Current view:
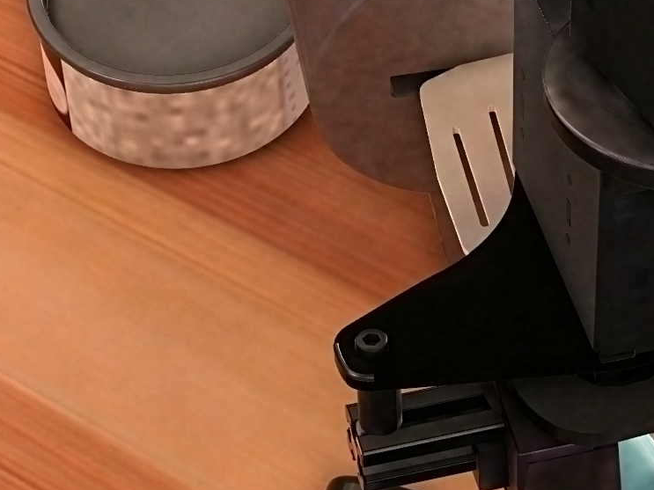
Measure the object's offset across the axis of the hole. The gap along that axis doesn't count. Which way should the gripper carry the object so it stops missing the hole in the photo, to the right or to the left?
It should carry it to the left.
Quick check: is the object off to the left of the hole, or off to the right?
It's off to the right.
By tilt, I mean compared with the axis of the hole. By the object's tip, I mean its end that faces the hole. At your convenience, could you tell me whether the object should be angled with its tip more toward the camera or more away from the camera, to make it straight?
Away
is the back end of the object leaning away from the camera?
yes
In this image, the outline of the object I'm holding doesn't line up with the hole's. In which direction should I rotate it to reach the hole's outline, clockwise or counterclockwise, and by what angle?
Clockwise, 6°.
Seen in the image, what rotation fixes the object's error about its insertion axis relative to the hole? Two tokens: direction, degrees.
clockwise 6
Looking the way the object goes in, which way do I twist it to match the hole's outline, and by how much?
Clockwise, 6°
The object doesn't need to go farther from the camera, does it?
Yes, it does.
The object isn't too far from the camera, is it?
No, it isn't.
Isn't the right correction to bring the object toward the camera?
No
